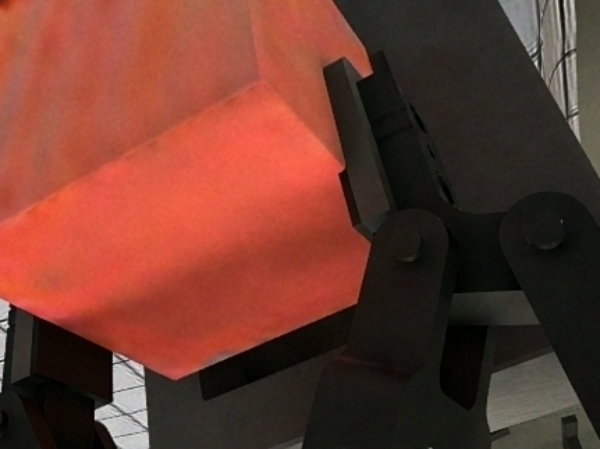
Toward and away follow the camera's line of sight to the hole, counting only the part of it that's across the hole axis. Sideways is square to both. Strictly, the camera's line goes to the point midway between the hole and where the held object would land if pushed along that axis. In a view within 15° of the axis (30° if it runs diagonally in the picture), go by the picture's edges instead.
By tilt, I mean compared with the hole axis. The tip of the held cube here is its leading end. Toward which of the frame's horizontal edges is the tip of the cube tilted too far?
Toward the bottom edge

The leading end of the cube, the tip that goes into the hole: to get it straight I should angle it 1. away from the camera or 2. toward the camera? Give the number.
1

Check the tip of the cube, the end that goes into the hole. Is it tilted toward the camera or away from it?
Toward the camera
